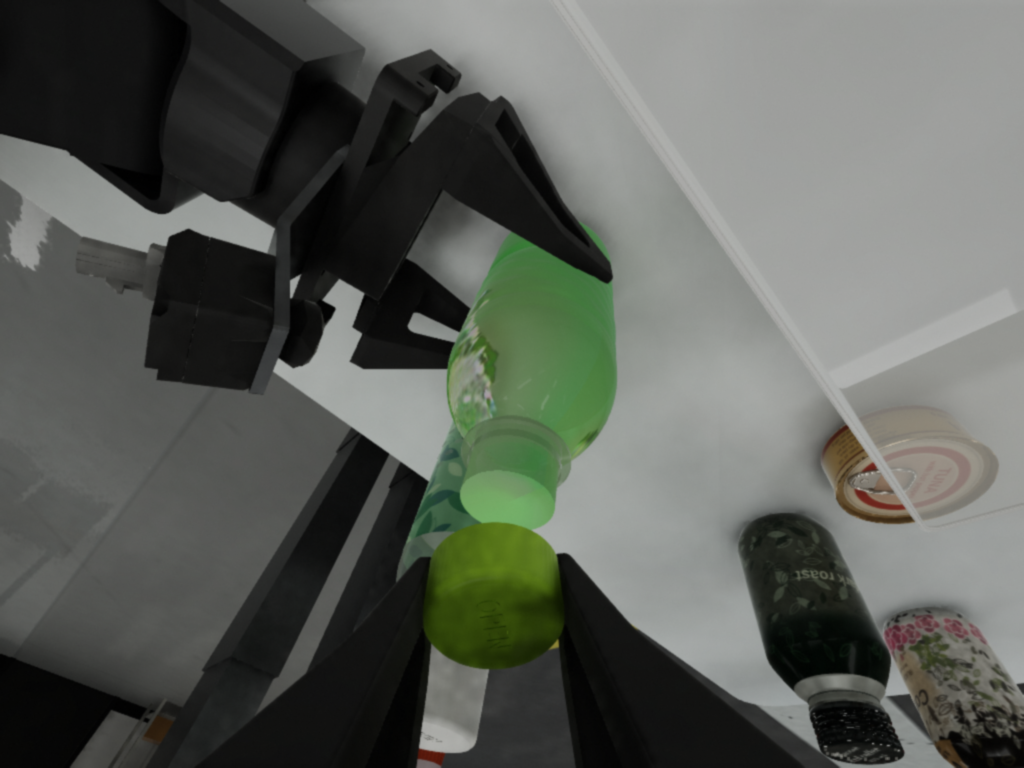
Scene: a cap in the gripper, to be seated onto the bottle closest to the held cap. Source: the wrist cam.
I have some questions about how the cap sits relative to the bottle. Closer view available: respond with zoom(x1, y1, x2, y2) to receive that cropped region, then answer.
zoom(330, 390, 640, 700)
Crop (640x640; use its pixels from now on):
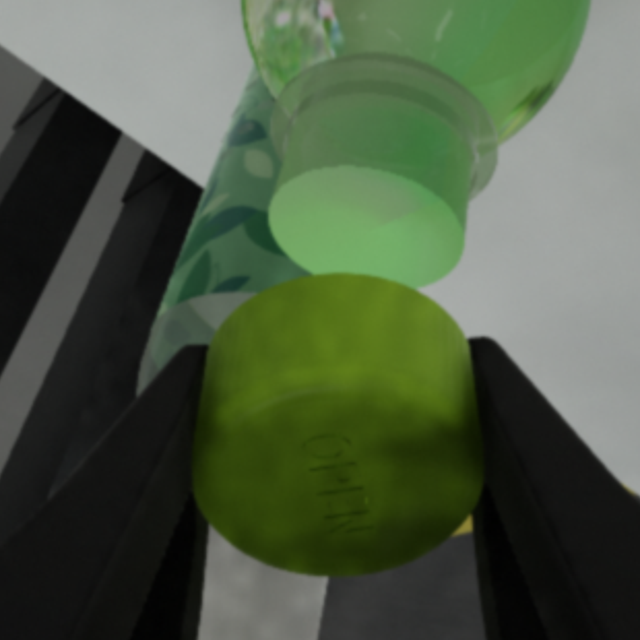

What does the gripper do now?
Tilt the cap's back end 8° left and 14° away from the camera, pivoting on its leading end. Then push it straight on.

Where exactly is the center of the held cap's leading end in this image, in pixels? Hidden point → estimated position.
(339, 377)

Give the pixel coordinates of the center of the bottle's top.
(365, 233)

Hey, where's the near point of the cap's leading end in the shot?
(354, 273)

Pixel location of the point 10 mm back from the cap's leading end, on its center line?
(338, 455)

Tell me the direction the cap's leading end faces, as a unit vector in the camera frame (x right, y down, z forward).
[-0.03, -0.42, 0.91]

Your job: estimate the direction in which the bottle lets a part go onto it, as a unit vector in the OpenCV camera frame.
[0.15, -0.61, 0.78]

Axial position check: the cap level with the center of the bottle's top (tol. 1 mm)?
No

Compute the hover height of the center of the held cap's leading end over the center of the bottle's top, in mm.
20

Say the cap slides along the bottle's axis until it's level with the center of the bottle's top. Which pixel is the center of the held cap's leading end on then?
(366, 235)
